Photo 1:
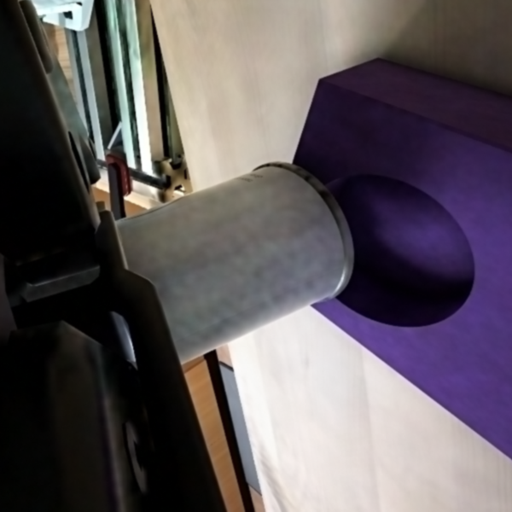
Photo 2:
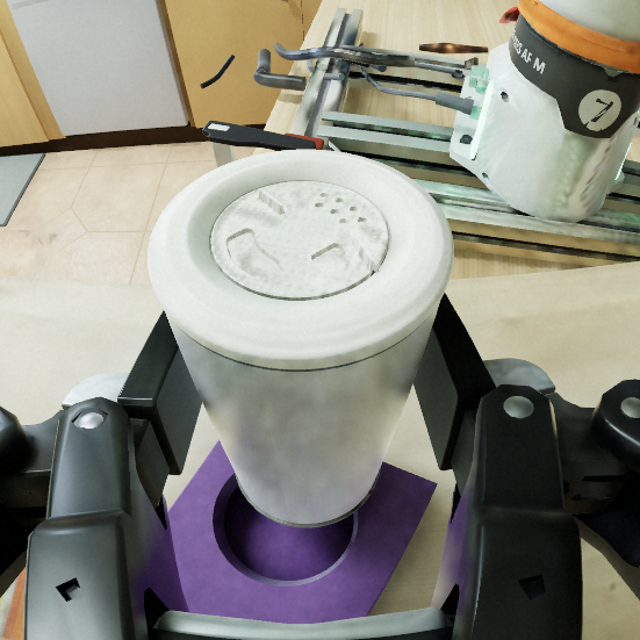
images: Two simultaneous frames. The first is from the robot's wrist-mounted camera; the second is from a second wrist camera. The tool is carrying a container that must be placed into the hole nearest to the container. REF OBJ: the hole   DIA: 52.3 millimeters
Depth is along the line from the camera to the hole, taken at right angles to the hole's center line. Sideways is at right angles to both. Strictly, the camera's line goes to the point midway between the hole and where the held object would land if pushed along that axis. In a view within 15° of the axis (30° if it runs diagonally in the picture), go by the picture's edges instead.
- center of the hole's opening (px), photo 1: [373, 252]
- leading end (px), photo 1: [290, 232]
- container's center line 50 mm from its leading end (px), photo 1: [166, 283]
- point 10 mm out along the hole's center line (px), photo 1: [353, 265]
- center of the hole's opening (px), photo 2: [284, 519]
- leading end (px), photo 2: [307, 460]
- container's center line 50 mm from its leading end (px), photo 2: [305, 398]
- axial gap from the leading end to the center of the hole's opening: 0.009 m
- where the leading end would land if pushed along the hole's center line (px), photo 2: [308, 464]
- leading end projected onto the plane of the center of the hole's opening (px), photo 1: [308, 222]
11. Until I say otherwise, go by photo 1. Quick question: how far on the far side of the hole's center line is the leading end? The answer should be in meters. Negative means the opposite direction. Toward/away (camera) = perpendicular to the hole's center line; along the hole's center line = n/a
0.013
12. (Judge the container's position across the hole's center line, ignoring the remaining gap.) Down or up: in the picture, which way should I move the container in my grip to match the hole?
down
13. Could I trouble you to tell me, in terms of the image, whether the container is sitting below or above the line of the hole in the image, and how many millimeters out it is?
Above, 19 mm
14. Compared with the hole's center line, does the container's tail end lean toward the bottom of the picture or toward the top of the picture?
up
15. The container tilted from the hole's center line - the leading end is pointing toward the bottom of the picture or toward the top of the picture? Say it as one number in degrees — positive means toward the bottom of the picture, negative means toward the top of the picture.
6.2
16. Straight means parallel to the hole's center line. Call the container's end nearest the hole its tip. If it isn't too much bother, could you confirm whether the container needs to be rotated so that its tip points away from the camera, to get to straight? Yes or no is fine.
Yes
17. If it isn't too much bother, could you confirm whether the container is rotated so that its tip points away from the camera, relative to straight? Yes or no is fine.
No
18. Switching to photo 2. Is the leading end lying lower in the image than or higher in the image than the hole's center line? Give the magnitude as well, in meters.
higher, 0.022 m
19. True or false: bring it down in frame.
True
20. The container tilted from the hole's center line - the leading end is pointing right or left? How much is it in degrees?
left, 1.1°
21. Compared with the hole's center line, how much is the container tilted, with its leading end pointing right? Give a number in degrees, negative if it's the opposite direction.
-1.1
